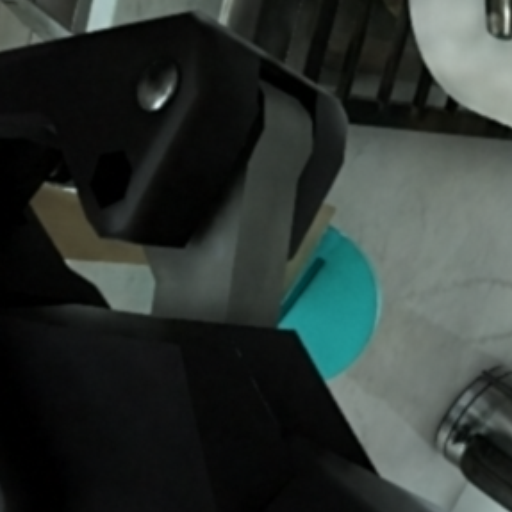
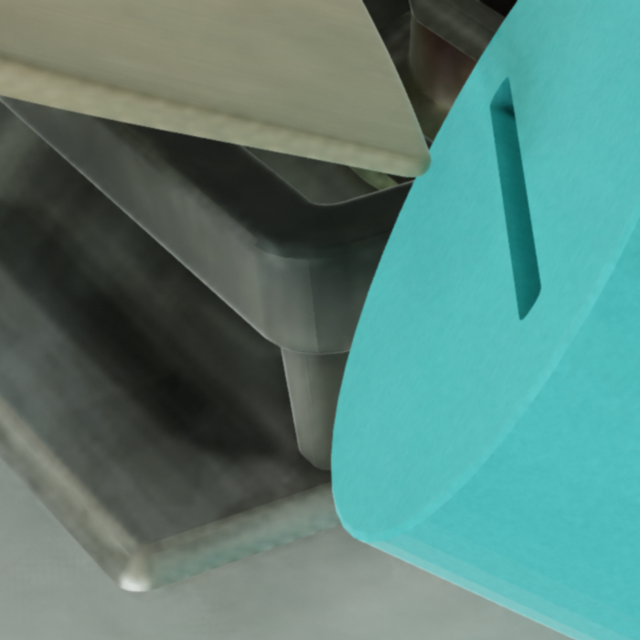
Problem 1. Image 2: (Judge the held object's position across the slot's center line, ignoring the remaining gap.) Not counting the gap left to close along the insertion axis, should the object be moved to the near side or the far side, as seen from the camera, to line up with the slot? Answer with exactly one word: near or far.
near

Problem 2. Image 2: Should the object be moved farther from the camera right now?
No

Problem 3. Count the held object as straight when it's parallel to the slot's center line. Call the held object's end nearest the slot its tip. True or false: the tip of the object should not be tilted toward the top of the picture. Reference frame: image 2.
True

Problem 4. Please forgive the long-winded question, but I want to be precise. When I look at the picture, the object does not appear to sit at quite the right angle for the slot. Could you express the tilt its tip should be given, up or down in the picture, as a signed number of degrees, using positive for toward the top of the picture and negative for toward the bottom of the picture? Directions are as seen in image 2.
-14.5°

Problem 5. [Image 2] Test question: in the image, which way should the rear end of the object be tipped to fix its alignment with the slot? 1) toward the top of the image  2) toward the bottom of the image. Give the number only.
1

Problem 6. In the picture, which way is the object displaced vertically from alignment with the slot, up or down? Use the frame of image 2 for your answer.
Up
